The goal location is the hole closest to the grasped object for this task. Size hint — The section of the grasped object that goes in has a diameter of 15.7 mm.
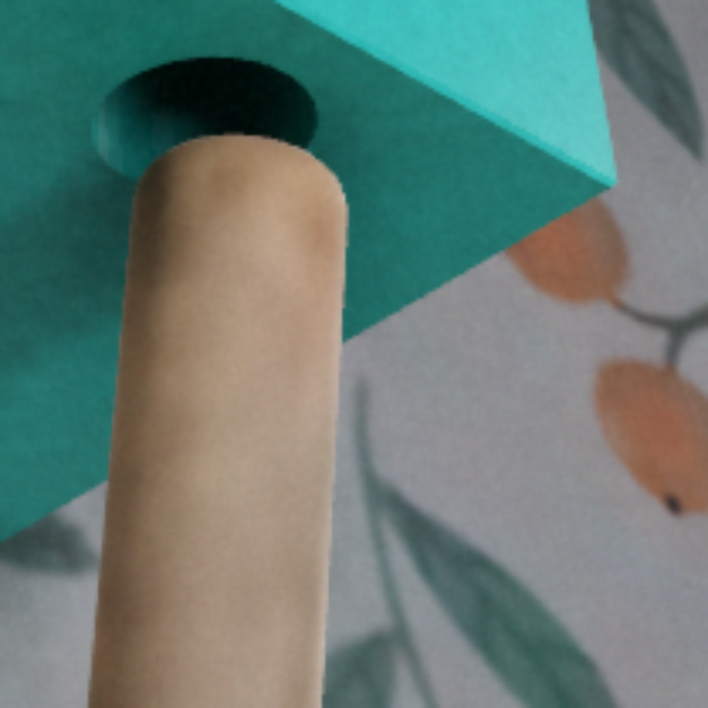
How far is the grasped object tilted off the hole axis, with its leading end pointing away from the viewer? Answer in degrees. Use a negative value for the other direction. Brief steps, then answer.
If it were straight, the grasped object would be seen about 55° from end-on
It's seen about 61° from end-on
Its tail end leans 61 - 55 = 6° away from the viewer, so its leading end points toward the viewer
=> -6
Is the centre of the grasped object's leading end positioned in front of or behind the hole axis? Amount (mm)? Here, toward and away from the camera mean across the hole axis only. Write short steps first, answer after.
Leading end at (243, 158), hole at (204, 126)
Gap along the axis ≈ 1.3 mm
Pushed straight in, it lands at (242, 143)
Its miss has a component of 19.7 px away from the viewer
Scale that way ≈ 7.96 px/mm
Offset = 19.7 / 7.96 = 2.5 mm
=> Behind, 2.5 mm
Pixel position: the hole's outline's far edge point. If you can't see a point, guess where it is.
(210, 191)
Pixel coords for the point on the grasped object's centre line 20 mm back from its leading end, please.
(226, 405)
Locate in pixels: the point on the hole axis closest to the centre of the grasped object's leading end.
(205, 141)
